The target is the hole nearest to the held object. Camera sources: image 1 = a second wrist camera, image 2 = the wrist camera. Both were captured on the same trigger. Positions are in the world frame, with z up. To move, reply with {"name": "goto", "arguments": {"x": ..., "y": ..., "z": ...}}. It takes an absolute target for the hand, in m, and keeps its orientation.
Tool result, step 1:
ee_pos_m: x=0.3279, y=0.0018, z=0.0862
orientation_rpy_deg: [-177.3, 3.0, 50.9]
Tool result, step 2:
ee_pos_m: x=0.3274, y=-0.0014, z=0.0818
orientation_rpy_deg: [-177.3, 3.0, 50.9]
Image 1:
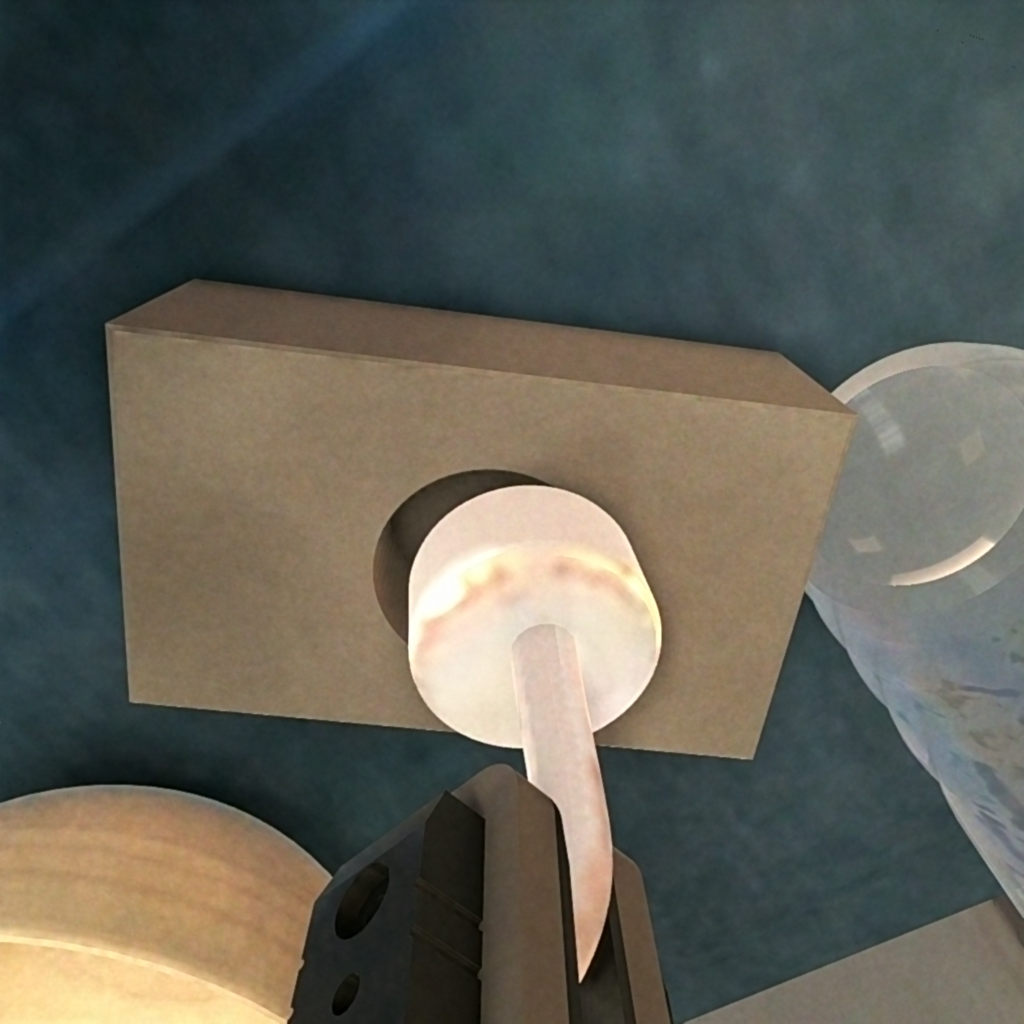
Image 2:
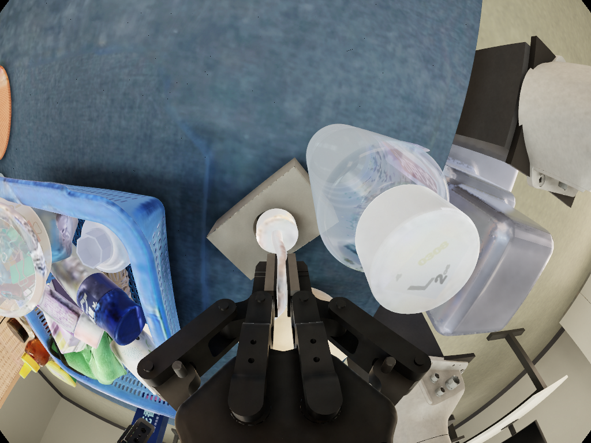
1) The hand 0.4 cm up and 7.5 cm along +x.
{"name": "goto", "arguments": {"x": 0.4024, "y": -0.0014, "z": 0.0858}}

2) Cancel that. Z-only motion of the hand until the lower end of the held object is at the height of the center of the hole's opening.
{"name": "goto", "arguments": {"x": 0.3274, "y": -0.0014, "z": 0.0794}}
